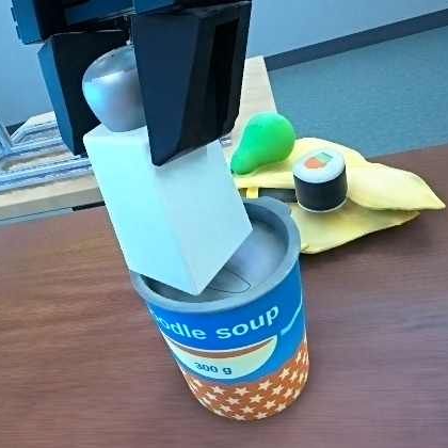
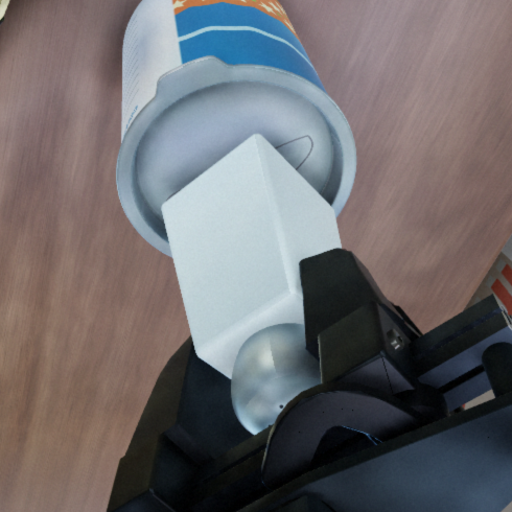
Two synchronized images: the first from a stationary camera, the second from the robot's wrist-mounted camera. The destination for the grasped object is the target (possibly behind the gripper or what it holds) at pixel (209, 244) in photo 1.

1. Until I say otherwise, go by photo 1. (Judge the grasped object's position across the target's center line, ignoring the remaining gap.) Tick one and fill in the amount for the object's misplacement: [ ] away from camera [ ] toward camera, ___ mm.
Toward camera, 3 mm
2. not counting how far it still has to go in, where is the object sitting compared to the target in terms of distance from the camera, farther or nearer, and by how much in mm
nearer, 3 mm
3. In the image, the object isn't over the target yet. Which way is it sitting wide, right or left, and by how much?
Left, 8 mm
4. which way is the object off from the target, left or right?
left
